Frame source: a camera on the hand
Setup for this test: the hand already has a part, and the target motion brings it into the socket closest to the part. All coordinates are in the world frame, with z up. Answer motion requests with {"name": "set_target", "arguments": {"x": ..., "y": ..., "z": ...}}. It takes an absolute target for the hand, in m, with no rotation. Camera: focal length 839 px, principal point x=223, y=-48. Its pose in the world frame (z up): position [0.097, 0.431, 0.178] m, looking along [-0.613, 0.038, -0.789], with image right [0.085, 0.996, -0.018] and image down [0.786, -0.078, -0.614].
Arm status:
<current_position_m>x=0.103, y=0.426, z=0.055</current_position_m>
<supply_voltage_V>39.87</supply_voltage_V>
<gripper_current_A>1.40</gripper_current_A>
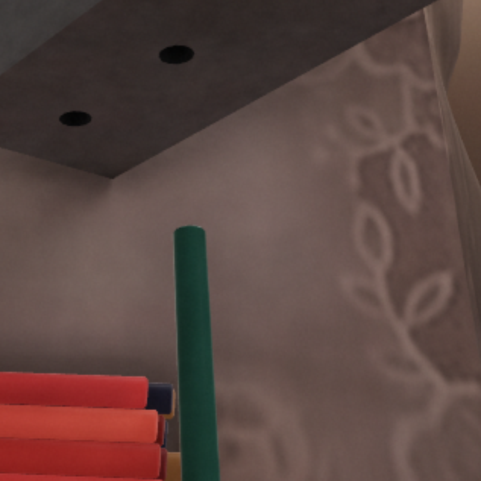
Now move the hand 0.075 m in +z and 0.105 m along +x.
{"name": "set_target", "arguments": {"x": 0.208, "y": 0.426, "z": 0.130}}

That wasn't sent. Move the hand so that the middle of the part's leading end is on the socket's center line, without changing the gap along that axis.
{"name": "set_target", "arguments": {"x": 0.103, "y": 0.426, "z": 0.055}}
